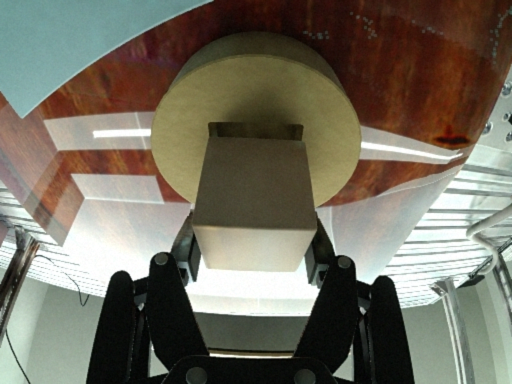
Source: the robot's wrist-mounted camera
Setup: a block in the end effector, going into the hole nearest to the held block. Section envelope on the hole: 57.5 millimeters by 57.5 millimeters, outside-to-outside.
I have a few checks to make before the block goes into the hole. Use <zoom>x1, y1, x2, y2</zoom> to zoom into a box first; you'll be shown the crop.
<zoom>120, 60, 370, 310</zoom>
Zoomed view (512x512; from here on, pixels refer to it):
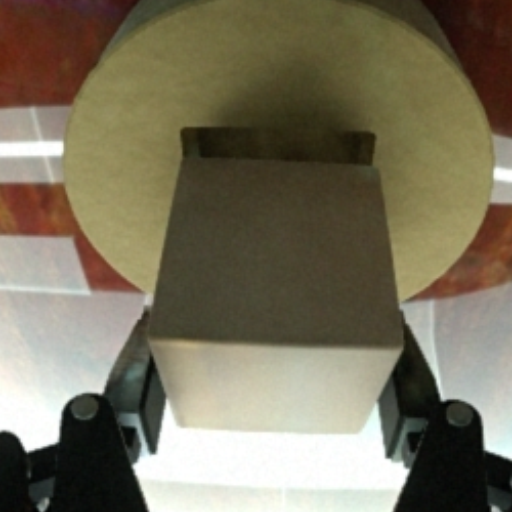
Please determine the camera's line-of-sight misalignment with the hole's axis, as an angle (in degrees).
41
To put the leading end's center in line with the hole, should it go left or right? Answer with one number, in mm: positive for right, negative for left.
-0.3
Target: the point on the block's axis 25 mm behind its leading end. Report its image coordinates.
[274, 289]
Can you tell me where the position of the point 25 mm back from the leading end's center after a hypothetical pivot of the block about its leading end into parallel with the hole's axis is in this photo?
[274, 285]
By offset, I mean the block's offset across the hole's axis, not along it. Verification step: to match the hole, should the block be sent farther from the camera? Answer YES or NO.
NO
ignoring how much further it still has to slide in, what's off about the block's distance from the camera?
it's too far
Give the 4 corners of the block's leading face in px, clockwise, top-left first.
[180, 154], [380, 163], [351, 280], [195, 274]
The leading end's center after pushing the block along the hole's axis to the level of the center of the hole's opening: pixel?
[277, 210]
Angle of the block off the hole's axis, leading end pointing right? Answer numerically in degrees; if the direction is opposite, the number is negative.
-1
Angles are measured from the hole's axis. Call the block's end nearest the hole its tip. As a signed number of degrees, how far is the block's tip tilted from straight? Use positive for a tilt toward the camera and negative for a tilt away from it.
+4°
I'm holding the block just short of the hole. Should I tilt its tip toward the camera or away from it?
Away from the camera.
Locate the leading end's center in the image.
[276, 225]
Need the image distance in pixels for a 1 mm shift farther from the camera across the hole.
2.3
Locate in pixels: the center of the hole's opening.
[276, 202]
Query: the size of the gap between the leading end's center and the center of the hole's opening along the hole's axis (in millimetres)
7.0
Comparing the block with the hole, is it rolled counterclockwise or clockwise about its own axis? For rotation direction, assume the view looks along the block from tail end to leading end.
clockwise
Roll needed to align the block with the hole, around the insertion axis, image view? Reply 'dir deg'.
ccw 2
